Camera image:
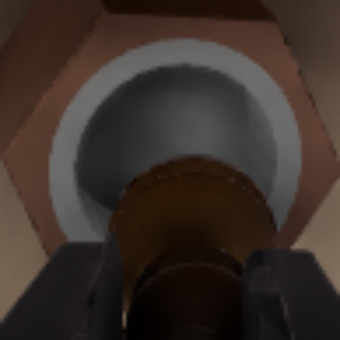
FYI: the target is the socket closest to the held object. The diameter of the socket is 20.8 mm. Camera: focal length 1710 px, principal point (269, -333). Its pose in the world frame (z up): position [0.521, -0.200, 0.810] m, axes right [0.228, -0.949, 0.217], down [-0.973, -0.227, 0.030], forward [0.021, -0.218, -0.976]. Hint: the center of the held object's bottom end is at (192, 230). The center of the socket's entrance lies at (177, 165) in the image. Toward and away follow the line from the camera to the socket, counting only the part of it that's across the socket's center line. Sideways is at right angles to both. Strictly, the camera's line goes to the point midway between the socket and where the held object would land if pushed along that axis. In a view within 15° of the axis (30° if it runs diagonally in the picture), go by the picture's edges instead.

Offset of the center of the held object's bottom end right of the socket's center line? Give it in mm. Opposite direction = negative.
-1.6
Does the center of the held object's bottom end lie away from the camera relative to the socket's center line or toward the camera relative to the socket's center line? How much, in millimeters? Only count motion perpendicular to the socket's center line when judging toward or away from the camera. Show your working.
Leading end at (192, 230), socket at (177, 165)
Gap along the axis ≈ 9.2 mm
Pushed straight in, it lands at (176, 198)
Its miss has a component of 28.4 px away from the camera
Scale that way ≈ 9.46 px/mm
Offset = 28.4 / 9.46 = 3.0 mm
Answer: away, 3.0 mm
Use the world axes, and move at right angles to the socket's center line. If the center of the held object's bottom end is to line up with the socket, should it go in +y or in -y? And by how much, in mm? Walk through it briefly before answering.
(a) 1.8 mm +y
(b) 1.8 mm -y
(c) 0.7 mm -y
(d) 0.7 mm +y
Move right ≈ 1.6 mm, along [0.64, -0.77, 0.00]
Move away from the camera ≈ -3.0 mm, along [-0.77, -0.64, 0.00]
y: 1.6 × -0.77 + -3.0 × -0.64 = 0.7 mm
Answer: d
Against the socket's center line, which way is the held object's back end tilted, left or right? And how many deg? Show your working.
Leading end at (192, 230)
20 mm back along its center line: (194, 318)
If it were straight, that would be at (232, 313)
The difference has a component of 36.7 px left
At about 12.02 px/mm, that's 36.7 / 12.02 = 3.1 mm
Its back end leans asin(3.1 / 20) = 9° that way, so its leading end points right
Answer: left, 9°
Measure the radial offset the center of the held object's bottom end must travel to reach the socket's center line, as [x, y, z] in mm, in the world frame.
[3.3, 0.7, 0.0]
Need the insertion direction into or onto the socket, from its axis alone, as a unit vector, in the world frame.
[0.00, 0.00, -1.00]
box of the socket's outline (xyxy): [74, 64, 276, 266]
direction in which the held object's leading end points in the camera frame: [-0.05, -0.04, 1.00]
